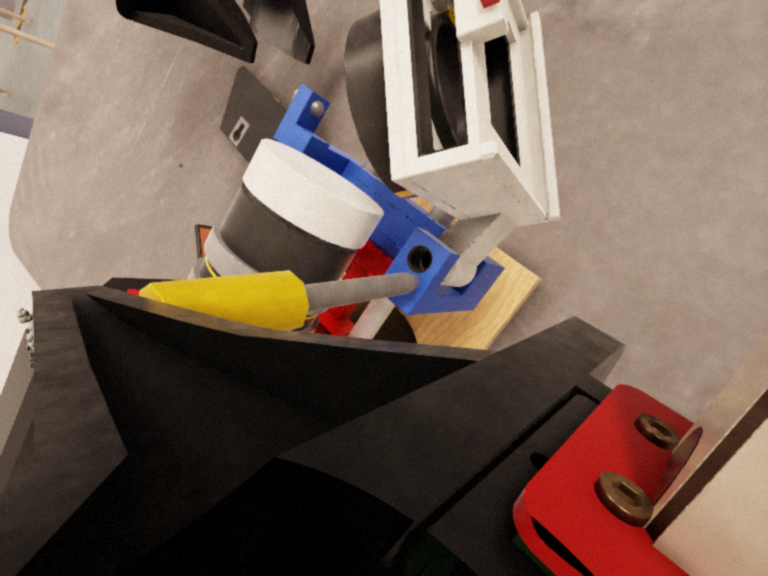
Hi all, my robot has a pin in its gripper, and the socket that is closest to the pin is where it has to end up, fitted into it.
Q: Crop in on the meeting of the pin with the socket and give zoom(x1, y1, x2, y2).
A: zoom(330, 230, 450, 350)
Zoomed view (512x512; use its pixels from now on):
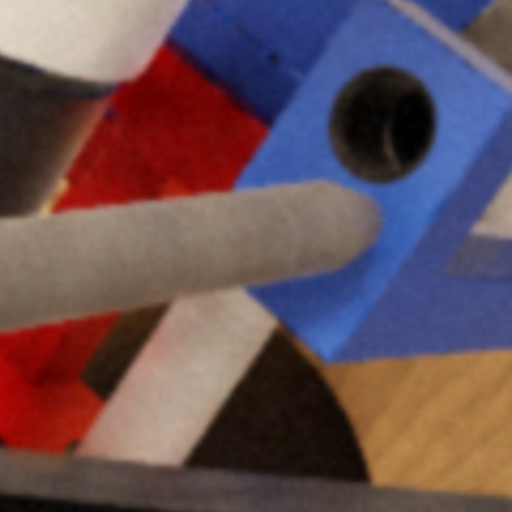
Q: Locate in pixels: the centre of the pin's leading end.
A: [363, 219]
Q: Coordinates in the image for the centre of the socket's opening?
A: [382, 124]
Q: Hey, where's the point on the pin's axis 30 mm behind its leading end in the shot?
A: [90, 262]
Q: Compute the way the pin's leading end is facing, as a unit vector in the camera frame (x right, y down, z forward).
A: [0.66, -0.10, 0.75]
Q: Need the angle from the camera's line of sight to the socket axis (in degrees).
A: 25 degrees
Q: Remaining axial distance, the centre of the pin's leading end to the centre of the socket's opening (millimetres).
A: 1.5 mm
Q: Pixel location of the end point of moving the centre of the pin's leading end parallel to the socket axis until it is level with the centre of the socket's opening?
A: [371, 220]
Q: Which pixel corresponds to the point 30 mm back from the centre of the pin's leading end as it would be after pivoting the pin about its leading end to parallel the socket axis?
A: [161, 206]
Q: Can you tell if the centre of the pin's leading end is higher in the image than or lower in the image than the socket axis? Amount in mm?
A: lower, 7.6 mm
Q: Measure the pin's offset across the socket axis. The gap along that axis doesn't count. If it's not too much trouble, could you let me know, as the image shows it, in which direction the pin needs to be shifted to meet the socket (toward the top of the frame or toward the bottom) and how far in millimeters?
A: Toward the top of the frame, 7.6 mm
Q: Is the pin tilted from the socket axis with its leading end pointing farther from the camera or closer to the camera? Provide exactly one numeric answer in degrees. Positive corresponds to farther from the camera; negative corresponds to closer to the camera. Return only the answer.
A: -11
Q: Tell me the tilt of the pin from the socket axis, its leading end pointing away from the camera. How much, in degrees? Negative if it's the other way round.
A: -11
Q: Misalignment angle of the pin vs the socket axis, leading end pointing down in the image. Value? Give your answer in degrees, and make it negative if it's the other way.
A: -8
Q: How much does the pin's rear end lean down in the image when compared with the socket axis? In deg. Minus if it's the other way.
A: 8
